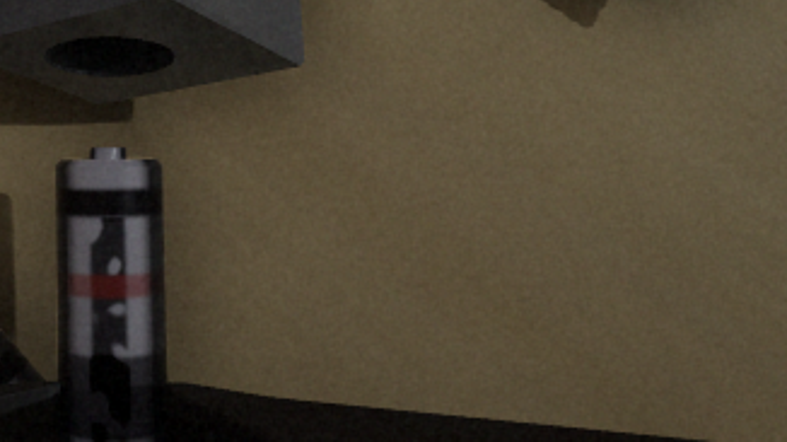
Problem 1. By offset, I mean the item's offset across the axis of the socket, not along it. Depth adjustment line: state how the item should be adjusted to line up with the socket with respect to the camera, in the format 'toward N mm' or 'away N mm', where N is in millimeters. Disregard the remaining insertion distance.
toward 3.4 mm

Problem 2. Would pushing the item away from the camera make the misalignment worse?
Yes

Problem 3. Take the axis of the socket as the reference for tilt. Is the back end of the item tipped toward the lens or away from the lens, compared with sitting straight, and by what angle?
Away from the lens, 15°

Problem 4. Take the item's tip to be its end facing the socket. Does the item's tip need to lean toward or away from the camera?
It needs to lean away from the camera.
